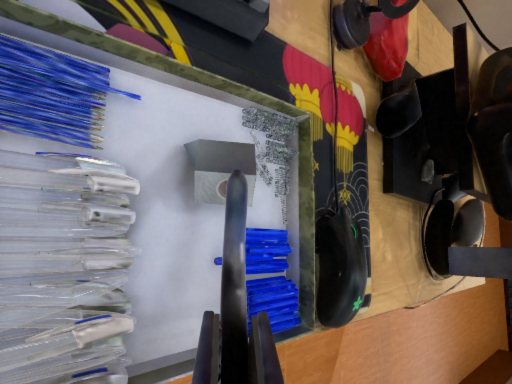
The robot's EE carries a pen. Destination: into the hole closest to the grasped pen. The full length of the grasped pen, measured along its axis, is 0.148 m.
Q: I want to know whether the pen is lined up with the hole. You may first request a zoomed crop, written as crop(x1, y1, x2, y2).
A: crop(150, 100, 320, 270)
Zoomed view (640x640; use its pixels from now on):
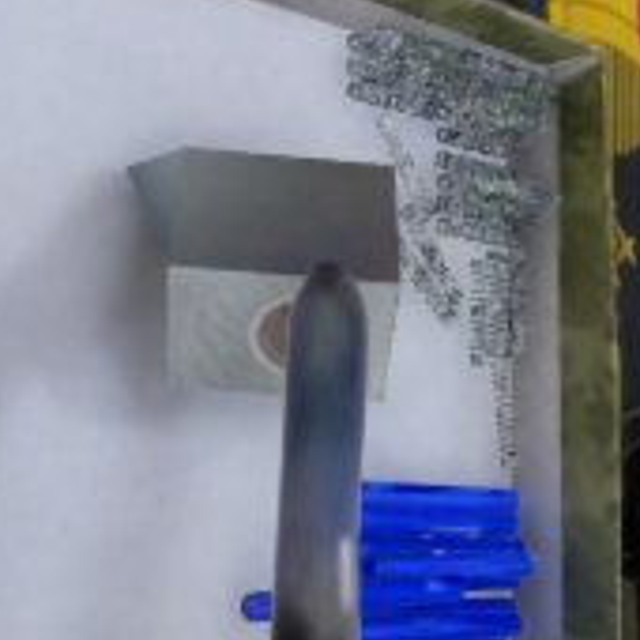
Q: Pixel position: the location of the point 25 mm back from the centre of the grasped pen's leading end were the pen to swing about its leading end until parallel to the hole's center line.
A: (326, 371)
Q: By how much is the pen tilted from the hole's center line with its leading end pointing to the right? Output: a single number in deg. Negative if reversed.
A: +0.1
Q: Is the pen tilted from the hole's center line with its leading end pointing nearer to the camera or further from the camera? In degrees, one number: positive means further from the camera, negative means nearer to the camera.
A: -8.7
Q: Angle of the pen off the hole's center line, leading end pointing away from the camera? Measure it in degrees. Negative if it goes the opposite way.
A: -8.7
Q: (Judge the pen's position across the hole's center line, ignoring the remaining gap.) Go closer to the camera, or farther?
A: Farther.
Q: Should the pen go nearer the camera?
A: No
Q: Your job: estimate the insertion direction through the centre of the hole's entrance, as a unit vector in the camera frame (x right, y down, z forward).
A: [-0.03, -0.63, 0.77]
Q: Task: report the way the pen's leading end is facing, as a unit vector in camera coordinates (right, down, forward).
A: [-0.02, -0.74, 0.67]
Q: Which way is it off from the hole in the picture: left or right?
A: Right
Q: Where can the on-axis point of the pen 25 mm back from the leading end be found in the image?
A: (325, 389)
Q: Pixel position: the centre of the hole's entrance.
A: (299, 337)
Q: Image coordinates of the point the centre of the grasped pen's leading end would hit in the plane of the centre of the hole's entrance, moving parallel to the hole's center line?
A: (328, 240)
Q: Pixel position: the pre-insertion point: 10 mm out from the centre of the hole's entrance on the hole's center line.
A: (297, 373)
